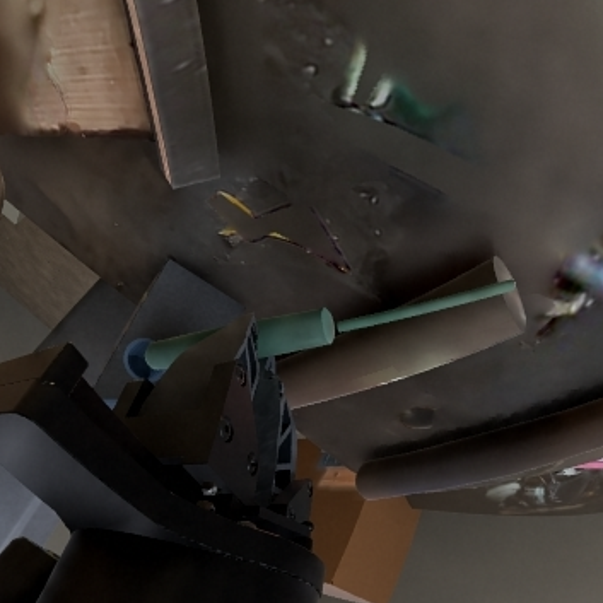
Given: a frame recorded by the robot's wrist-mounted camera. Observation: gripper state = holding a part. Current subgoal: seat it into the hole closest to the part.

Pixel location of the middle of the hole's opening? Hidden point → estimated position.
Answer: (146, 360)
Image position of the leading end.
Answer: (150, 356)
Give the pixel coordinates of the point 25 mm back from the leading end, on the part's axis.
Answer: (189, 350)
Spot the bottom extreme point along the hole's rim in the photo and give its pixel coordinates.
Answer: (146, 379)
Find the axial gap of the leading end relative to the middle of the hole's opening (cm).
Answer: 0.52
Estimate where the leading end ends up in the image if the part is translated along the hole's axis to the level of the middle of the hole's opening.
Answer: (147, 359)
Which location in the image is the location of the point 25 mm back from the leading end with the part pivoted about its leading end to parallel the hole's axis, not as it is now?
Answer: (167, 341)
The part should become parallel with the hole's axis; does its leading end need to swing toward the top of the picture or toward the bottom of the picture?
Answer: down
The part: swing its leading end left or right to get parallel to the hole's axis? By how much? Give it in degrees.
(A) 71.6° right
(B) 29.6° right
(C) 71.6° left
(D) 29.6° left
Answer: B
